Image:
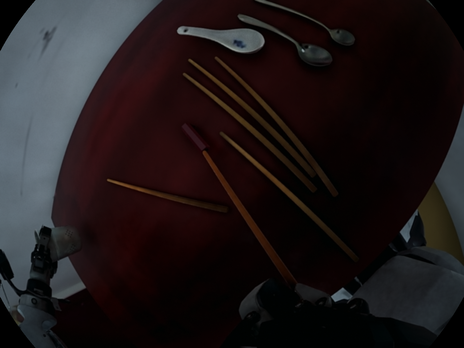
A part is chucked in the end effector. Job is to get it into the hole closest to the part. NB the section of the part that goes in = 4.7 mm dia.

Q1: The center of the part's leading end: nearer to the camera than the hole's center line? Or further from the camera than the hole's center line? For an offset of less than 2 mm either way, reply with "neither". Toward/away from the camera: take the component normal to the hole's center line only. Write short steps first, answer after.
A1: Leading end at (203, 151), hole at (205, 150)
Gap along the axis ≈ 2.1 mm
Pushed straight in, it lands at (202, 150)
Its miss has a component of 2.1 px nearer to the camera
Scale that way ≈ 0.48 px/mm
Offset = 2.1 / 0.48 = 4.4 mm
Answer: Nearer
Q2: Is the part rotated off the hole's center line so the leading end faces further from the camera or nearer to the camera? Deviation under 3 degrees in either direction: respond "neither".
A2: Further
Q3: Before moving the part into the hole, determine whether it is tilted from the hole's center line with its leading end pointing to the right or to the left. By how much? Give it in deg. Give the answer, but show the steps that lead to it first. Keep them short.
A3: Leading end at (203, 151)
50 mm back along its center line: (226, 186)
If it were straight, that would be at (231, 184)
The difference has a component of 5.1 px to the left
At about 1.03 px/mm, that's 5.1 / 1.03 = 5.0 mm
Its back end leans asin(5.0 / 50) = 6° that way, so its leading end points to the right
Answer: Right, 6 degrees
